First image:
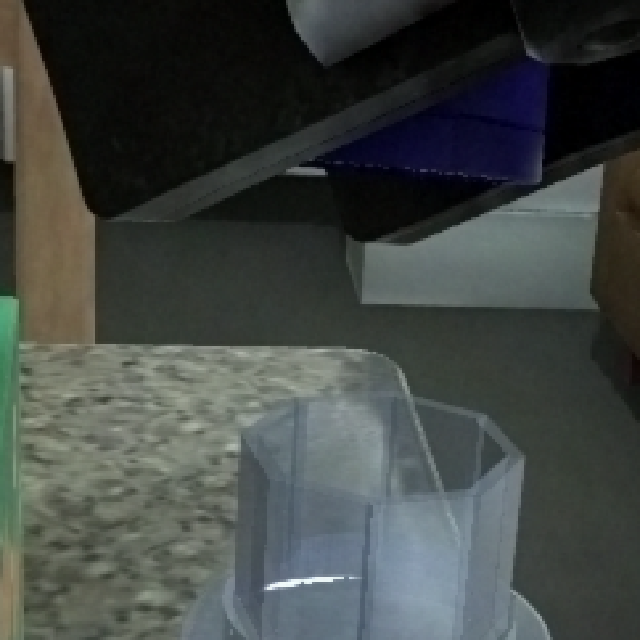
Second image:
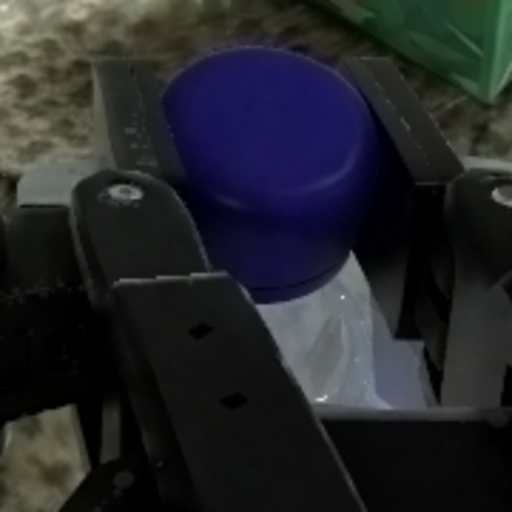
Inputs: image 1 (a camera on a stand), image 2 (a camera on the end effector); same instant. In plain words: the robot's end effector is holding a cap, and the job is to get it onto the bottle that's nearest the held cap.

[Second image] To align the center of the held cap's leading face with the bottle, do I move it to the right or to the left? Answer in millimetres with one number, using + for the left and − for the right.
1.9
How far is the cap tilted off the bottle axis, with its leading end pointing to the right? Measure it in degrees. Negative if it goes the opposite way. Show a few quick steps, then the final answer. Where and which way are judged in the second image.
Leading end at [247, 212]
20 mm back along its center line: [267, 121]
If it were straight, that would be at [230, 145]
The difference has a component of 42.2 px to the right
At about 8.04 px/mm, that's 42.2 / 8.04 = 5.2 mm
Its upper end leans asin(5.2 / 20) = 15° that way, so its leading end points to the left
Answer: -15
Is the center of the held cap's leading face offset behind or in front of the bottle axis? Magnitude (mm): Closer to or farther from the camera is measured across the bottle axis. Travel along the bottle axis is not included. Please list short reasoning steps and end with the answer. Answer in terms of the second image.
The second image: leading end at [247, 212], bottle at [258, 306]
The first image: leading end at [361, 168], bottle at [384, 444]
Let g be the gap along the axis, d the offset away from the second image's camera, and s the offset to the right in the second image
s ≈ 1.9 mm
In the second image it looks 12.6 mm out along the axis: 0.36 g + 0.93 d - 0.01 s = 12.6
In the first image it looks 22.3 mm out along the axis: 0.91 g + 0.19 d + 0.37 s = 22.3
Solving: g = 22.7 mm, d = 4.8 mm
Answer: 4.8 mm behind
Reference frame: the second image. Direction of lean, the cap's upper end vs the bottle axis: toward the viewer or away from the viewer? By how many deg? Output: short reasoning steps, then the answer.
Leading end at [247, 212]
20 mm back along its center line: [267, 121]
If it were straight, that would be at [230, 145]
The difference has a component of 18.3 px away from the viewer
At about 7.01 px/mm, that's 18.3 / 7.01 = 2.6 mm
Its upper end leans asin(2.6 / 20) = 7° that way, so its leading end points toward the viewer
Answer: 7 degrees away
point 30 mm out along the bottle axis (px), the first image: [409, 96]
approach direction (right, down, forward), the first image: [-0.12, 0.92, 0.38]
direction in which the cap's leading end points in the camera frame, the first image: [-0.09, 0.99, 0.10]
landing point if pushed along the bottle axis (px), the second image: [262, 274]
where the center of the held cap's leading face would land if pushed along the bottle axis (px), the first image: [346, 423]
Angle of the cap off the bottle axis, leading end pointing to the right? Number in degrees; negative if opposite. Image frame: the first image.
0
